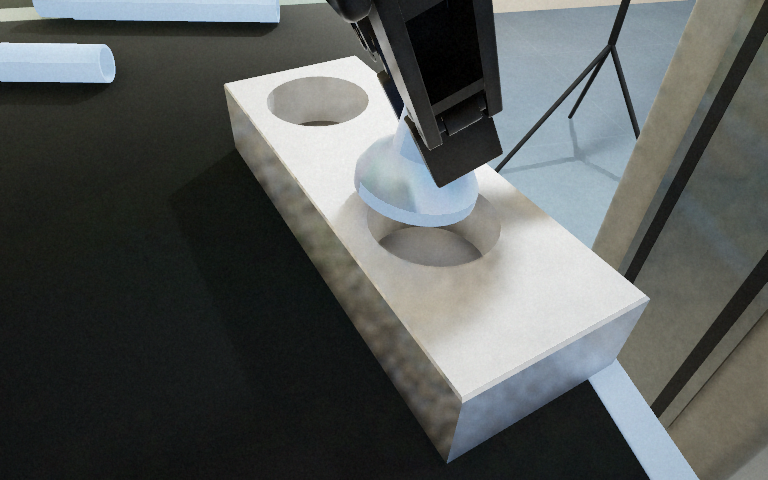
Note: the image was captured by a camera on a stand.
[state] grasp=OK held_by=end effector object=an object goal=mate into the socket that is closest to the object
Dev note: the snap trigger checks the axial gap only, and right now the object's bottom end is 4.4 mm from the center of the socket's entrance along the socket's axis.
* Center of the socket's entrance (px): [433, 218]
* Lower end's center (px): [414, 186]
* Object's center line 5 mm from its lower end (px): [418, 172]
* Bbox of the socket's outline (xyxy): [367, 178, 500, 266]
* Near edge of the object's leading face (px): [410, 224]
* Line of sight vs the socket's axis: 49.5 degrees
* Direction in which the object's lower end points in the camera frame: [-0.17, 0.75, 0.64]
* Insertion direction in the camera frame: [-0.03, 0.73, 0.69]
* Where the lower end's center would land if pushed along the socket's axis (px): [413, 199]
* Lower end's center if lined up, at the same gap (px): [435, 206]

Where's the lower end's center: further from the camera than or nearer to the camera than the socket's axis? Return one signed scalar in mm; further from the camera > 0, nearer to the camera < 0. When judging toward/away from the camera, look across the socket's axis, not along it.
8

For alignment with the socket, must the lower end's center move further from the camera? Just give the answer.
No

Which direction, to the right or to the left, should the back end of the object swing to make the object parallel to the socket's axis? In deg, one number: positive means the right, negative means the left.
-7.7

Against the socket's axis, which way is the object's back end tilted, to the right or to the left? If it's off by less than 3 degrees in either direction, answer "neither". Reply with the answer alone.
Right

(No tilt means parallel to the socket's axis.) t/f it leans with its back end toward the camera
false
